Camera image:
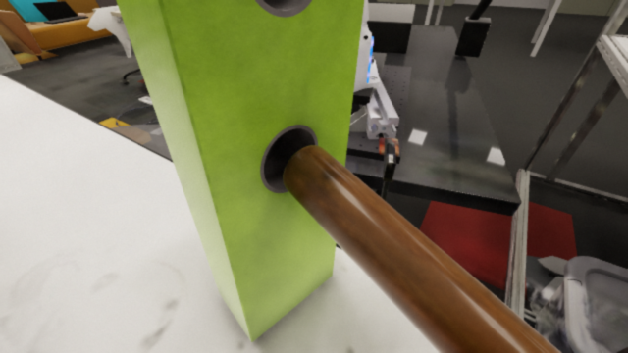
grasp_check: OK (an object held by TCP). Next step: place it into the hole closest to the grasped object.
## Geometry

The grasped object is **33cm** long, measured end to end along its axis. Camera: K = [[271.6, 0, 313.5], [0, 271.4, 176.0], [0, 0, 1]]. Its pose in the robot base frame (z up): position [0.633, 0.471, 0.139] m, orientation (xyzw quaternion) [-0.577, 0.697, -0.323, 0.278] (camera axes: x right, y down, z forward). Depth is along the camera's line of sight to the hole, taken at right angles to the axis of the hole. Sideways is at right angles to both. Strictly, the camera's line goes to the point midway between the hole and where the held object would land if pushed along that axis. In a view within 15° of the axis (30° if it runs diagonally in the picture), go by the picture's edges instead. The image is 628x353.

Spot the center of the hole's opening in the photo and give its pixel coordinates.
(291, 160)
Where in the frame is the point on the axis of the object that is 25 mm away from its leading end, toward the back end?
(358, 221)
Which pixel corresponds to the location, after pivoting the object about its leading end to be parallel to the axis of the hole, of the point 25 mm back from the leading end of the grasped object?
(366, 210)
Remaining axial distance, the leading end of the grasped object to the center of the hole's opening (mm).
3.3 mm
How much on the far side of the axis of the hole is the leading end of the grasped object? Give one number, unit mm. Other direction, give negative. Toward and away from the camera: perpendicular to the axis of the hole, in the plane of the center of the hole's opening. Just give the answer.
1.5
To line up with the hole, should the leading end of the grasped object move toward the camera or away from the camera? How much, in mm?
1.5 mm toward
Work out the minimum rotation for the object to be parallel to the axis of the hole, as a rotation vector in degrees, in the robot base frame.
[-3, 5, 5]
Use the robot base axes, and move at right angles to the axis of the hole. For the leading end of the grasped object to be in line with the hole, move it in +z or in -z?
+z
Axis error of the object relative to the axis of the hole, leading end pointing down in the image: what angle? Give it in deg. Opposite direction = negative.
-8
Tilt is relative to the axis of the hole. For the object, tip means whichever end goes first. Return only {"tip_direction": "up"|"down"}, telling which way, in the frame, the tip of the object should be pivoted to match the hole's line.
{"tip_direction": "down"}
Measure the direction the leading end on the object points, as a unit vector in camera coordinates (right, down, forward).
[-0.60, -0.58, 0.56]
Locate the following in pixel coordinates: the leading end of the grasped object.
(301, 165)
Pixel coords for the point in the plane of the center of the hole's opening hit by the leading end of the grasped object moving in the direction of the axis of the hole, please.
(294, 161)
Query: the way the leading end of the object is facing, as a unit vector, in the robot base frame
[0.89, 0.44, 0.10]
